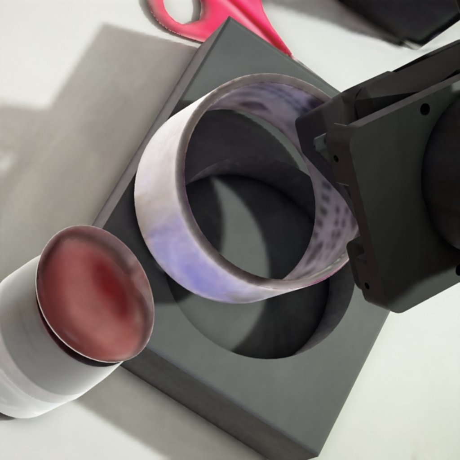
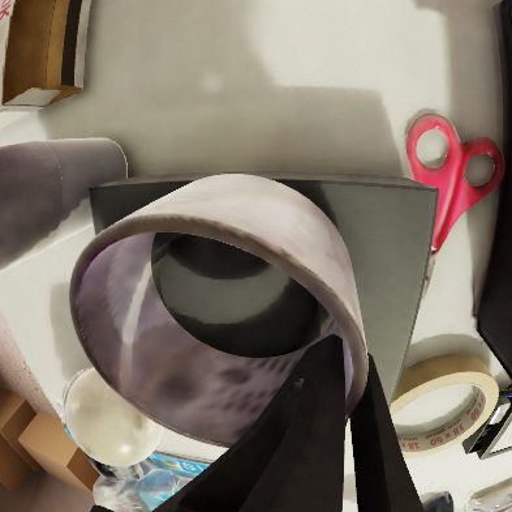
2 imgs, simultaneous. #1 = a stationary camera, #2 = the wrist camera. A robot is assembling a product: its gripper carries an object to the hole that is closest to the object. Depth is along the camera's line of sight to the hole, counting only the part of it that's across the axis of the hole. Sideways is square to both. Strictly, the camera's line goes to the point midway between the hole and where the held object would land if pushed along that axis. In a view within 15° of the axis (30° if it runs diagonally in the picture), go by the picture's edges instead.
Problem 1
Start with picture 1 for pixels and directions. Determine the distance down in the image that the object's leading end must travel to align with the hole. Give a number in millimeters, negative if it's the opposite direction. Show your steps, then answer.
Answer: Leading end at (230, 201), hole at (261, 256)
Gap along the axis ≈ 4.5 mm
Pushed straight in, it lands at (226, 204)
Its miss has a component of 48.6 px up in the image
Scale that way ≈ 2.49 px/mm
Offset = 48.6 / 2.49 = 19.5 mm
Answer: 19.5

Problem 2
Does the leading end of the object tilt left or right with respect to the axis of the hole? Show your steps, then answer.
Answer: Leading end at (230, 201)
30 mm back along its center line: (263, 186)
If it were straight, that would be at (259, 180)
The difference has a component of 4.2 px right
At about 2.54 px/mm, that's 4.2 / 2.54 = 1.7 mm
Its back end leans asin(1.7 / 30) = 3° that way, so its leading end points left
Answer: Left

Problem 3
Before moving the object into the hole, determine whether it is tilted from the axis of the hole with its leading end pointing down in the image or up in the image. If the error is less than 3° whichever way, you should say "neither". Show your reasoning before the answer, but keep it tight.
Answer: Leading end at (230, 201)
30 mm back along its center line: (263, 186)
If it were straight, that would be at (259, 180)
The difference has a component of 6.1 px down in the image
At about 2.6 px/mm, that's 6.1 / 2.6 = 2.3 mm
Its back end leans asin(2.3 / 30) = 4° that way, so its leading end points up in the image
Answer: Up

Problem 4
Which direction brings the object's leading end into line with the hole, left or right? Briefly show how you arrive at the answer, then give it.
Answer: Leading end at (230, 201), hole at (261, 256)
Gap along the axis ≈ 4.5 mm
Pushed straight in, it lands at (226, 204)
Its miss has a component of 34.5 px left
Scale that way ≈ 2.42 px/mm
Offset = 34.5 / 2.42 = 14.3 mm
Answer: Right
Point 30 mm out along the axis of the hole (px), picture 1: (291, 237)
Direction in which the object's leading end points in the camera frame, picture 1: [-0.40, 0.16, 0.90]
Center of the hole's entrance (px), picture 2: (221, 326)
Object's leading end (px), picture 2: (240, 284)
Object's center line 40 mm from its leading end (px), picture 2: (204, 365)
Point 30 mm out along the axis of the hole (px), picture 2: (200, 375)
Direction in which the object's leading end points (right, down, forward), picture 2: [0.09, -0.42, 0.90]
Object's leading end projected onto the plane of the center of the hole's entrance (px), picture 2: (242, 279)

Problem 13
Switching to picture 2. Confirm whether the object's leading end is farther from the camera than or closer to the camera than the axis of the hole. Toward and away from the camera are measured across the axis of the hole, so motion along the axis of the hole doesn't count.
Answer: Closer

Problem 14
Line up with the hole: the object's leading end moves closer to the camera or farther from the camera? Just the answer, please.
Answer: Farther
